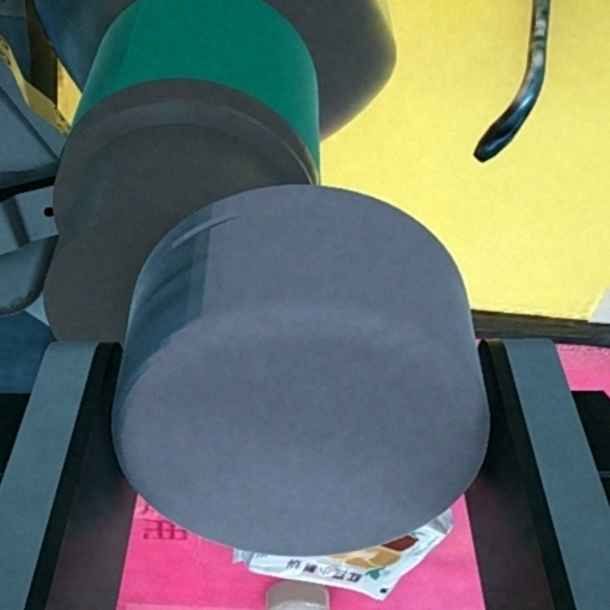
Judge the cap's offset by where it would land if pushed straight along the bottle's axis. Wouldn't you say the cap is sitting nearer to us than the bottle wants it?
Yes
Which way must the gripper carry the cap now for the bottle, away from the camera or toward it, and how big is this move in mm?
Away from the camera, 4.1 mm.
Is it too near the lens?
Yes
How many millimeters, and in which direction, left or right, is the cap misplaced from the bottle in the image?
15.5 mm, right
